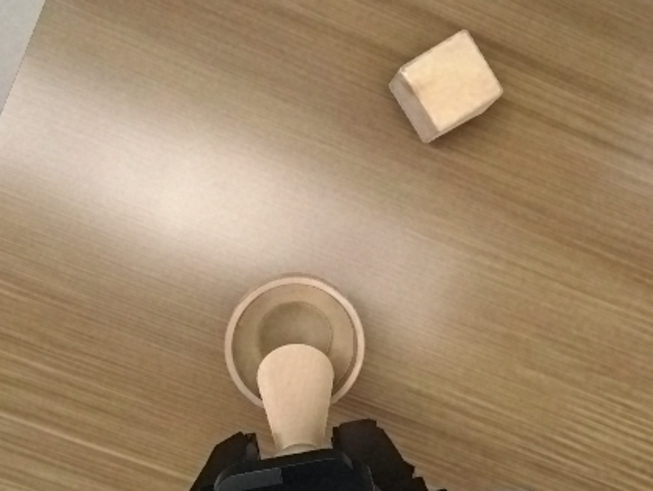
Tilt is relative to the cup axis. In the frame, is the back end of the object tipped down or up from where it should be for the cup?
down
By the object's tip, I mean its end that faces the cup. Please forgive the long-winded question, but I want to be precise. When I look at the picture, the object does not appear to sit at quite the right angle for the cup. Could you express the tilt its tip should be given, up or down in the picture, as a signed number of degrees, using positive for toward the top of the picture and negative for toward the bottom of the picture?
-23°
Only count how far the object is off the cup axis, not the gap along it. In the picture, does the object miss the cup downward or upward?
It misses downward in the picture.
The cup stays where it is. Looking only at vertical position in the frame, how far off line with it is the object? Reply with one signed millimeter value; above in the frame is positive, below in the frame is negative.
-8.9 mm
